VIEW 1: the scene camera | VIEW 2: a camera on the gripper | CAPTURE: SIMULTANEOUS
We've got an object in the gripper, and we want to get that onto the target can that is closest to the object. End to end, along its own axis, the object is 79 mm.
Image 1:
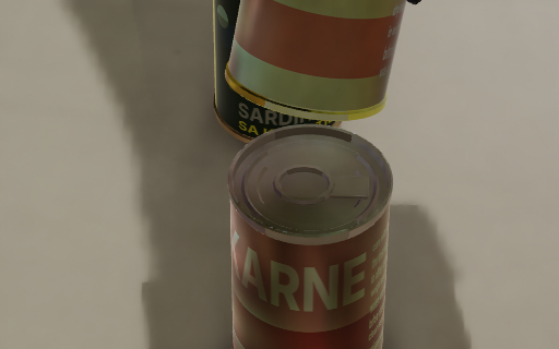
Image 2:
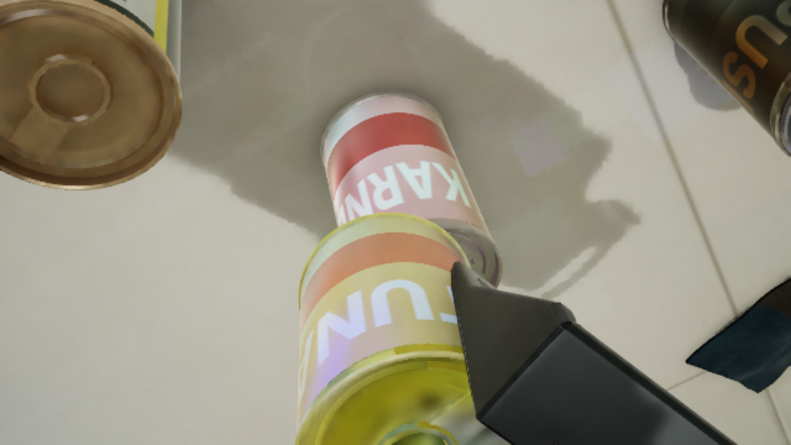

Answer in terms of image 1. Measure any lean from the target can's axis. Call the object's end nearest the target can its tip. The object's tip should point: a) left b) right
b
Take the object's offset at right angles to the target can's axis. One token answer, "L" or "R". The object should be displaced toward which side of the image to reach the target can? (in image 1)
R
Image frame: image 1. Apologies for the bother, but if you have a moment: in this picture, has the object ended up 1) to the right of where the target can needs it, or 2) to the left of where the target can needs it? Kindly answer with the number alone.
2
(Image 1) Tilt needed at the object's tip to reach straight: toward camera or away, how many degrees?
Away, 19.3°
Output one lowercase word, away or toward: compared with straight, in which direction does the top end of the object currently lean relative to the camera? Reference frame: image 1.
away
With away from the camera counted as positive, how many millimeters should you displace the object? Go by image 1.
-24.8 mm
